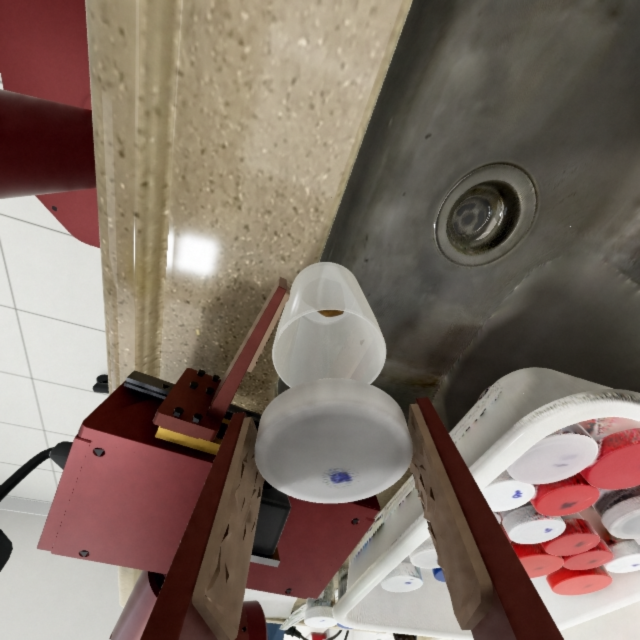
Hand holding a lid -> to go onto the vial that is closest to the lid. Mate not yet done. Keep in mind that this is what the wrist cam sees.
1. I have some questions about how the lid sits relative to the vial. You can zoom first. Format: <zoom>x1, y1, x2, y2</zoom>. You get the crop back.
<zoom>200, 240, 480, 520</zoom>
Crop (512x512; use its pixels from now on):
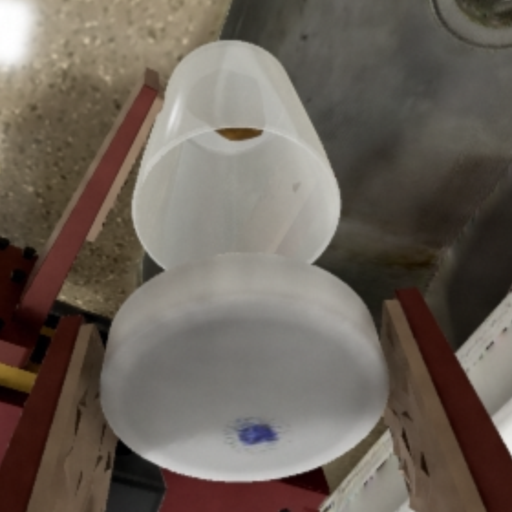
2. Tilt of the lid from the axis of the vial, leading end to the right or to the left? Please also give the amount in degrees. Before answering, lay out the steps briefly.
Leading end at (241, 353)
10 mm back along its center line: (245, 410)
If it were straight, that would be at (244, 411)
The difference has a component of 0.4 px to the right
At about 6.81 px/mm, that's 0.4 / 6.81 = 0.1 mm
Its rear end leans asin(0.1 / 10) = 1° that way, so its leading end points to the left
Answer: Left, 1°
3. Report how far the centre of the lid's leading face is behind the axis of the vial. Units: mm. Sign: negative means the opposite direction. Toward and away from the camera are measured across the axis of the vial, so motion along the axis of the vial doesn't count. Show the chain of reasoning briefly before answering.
Leading end at (241, 353), vial at (236, 216)
Gap along the axis ≈ 21.3 mm
Pushed straight on, it lands at (236, 262)
Its miss has a component of 45.6 px away from the viewer
Scale that way ≈ 3.95 px/mm
Offset = 45.6 / 3.95 = 11.5 mm
Answer: +11.5
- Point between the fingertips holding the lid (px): (242, 356)
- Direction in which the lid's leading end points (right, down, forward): [-0.01, -0.48, 0.88]
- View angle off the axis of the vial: 38°
